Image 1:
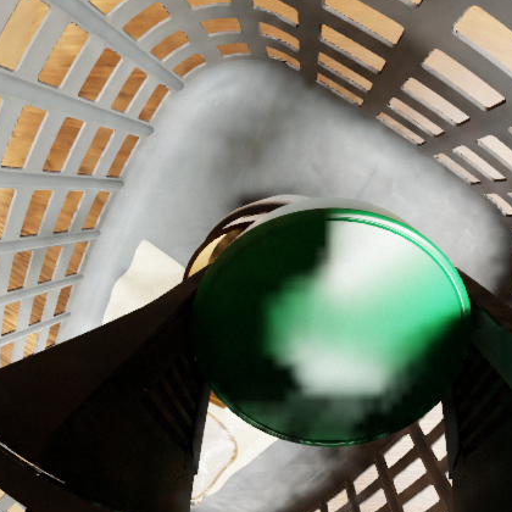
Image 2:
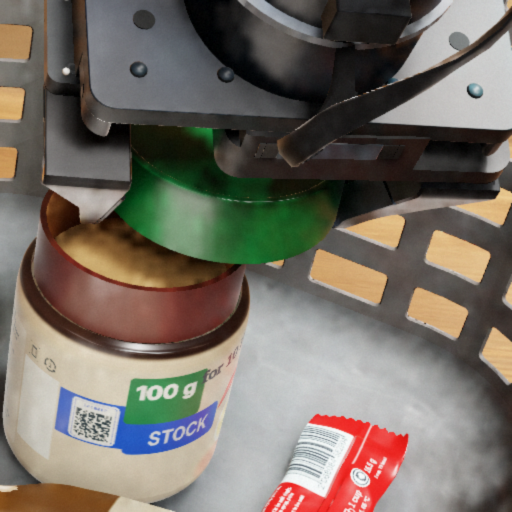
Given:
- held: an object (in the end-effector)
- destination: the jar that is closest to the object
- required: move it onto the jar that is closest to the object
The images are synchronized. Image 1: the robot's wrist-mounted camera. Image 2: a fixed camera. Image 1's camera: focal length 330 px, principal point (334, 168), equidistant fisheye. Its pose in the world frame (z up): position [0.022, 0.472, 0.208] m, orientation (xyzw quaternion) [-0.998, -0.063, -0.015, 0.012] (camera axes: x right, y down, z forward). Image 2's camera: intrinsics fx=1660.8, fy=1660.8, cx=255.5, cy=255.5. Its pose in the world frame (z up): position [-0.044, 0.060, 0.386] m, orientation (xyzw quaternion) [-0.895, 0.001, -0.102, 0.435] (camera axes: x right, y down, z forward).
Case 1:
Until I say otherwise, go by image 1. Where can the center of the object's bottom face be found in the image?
(330, 315)
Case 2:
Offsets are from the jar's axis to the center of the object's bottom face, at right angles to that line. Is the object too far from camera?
No
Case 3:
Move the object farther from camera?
Yes
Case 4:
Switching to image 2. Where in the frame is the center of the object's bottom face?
(219, 186)
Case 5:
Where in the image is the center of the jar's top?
(146, 223)
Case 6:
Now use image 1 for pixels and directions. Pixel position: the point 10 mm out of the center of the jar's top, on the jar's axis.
(261, 324)
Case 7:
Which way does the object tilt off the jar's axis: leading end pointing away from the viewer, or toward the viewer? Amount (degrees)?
Toward, 1°
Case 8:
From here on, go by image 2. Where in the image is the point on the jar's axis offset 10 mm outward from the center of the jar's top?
(151, 194)
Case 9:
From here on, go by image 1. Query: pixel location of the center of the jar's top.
(267, 311)
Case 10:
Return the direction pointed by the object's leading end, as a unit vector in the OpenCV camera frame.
[-0.03, 0.00, 1.00]
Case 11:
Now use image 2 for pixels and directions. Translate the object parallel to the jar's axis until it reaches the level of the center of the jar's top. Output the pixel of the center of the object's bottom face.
(213, 216)
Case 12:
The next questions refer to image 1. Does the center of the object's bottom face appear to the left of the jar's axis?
No
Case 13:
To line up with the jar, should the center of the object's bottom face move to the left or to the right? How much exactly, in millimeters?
Left, 19 mm
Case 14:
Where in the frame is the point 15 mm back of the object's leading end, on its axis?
(331, 341)
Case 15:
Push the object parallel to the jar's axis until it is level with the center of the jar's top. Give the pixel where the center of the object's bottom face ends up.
(329, 301)
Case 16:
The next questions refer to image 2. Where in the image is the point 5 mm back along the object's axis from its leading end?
(222, 172)
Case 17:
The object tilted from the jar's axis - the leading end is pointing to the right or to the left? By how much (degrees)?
0°
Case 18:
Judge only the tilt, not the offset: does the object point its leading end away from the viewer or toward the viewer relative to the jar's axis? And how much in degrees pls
Away, 1°
